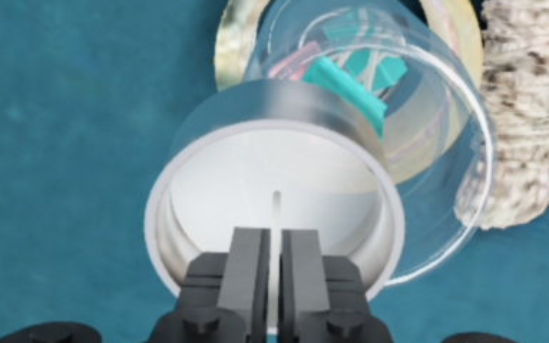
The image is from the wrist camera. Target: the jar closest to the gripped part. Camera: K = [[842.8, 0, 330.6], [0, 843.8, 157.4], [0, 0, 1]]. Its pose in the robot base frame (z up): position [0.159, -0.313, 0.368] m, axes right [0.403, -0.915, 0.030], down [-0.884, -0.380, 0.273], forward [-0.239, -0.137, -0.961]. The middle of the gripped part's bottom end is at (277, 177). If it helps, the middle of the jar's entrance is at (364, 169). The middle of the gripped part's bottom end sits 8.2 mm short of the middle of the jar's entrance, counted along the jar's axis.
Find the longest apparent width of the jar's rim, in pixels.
239
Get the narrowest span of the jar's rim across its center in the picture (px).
227
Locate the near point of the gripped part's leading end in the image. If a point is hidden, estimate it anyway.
(267, 77)
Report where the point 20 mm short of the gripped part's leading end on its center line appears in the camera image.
(275, 230)
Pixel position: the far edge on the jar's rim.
(370, 279)
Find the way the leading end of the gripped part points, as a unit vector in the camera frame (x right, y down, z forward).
[-0.04, -0.50, 0.86]
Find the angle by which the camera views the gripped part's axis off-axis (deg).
32
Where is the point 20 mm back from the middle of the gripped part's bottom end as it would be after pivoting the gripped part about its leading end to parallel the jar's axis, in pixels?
(274, 207)
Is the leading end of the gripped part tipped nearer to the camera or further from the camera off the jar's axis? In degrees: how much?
14 deg nearer
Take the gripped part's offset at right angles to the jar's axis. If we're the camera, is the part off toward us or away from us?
toward us
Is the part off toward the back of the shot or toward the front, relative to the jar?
Toward the front
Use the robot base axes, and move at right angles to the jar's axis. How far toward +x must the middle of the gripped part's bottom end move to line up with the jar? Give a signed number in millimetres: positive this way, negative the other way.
7.2
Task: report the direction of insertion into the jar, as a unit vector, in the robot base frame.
[0.00, 0.00, -1.00]
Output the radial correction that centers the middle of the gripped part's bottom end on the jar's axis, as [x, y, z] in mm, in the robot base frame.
[7.2, -18.1, 0.0]
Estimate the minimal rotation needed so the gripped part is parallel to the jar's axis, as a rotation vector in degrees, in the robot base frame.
[-6, 13, 0]
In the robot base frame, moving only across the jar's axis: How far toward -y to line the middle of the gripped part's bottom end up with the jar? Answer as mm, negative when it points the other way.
18.1
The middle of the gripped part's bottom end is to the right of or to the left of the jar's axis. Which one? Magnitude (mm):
19.4 mm left
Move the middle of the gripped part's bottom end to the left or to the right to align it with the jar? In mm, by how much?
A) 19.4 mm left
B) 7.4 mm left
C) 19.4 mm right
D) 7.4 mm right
C
